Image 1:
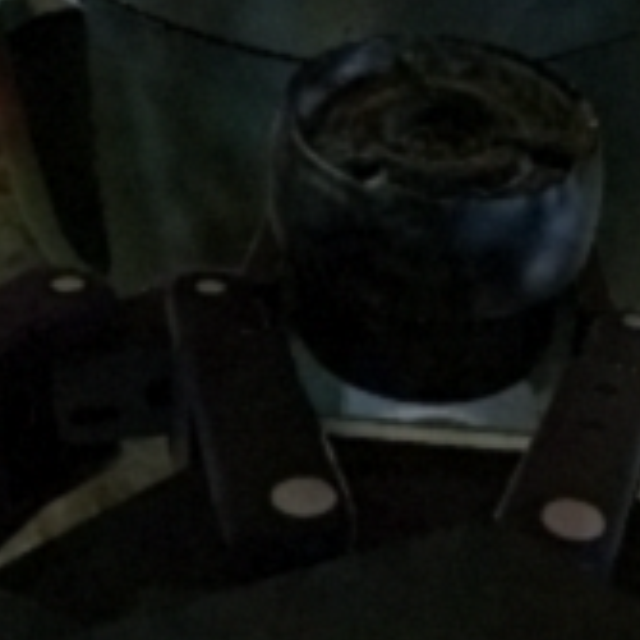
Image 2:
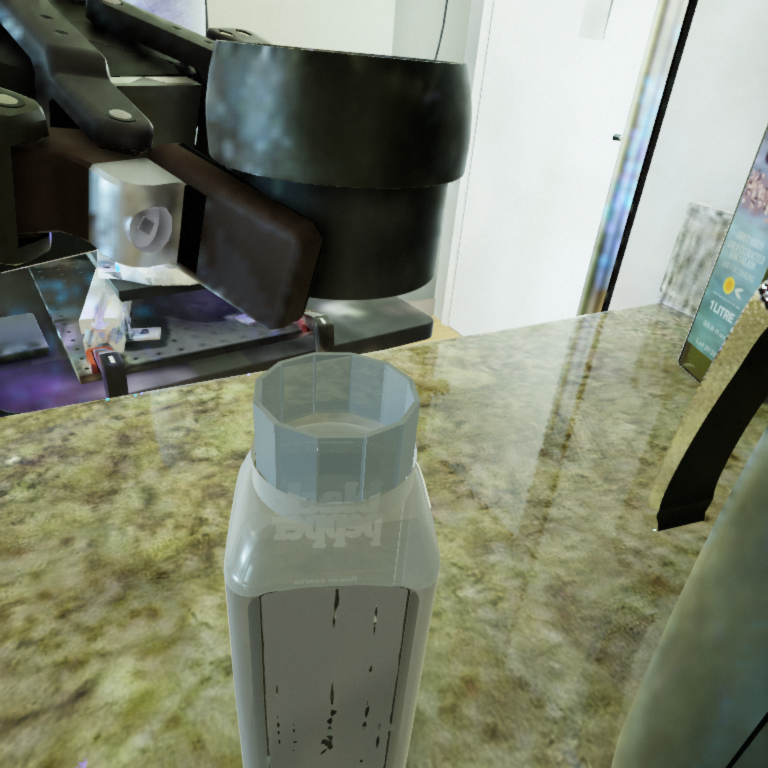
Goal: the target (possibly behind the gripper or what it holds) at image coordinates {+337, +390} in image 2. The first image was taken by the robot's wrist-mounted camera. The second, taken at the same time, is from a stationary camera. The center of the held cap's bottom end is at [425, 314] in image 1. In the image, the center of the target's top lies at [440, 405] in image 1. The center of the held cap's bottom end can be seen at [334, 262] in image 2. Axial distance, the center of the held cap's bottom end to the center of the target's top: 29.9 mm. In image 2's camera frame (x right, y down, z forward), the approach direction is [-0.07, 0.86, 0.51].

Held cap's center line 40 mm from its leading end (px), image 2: [342, 64]
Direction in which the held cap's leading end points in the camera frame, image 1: [-0.13, 0.71, 0.69]

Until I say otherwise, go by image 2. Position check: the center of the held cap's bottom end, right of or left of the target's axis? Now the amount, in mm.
Left, 1.6 mm

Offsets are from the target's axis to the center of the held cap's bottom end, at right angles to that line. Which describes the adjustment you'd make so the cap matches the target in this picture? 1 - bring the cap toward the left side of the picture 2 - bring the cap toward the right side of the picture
2
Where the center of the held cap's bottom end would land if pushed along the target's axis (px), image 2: [331, 374]
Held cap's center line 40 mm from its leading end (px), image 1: [444, 122]
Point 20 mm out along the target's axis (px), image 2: [339, 315]
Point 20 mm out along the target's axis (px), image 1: [450, 335]
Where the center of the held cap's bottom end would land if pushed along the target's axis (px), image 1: [412, 423]

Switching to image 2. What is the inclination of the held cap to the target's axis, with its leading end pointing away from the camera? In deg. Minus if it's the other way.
0

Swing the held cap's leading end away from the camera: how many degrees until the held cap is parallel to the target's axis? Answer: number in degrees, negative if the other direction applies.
0

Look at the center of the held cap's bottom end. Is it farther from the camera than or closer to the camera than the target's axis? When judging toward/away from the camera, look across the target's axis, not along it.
Farther
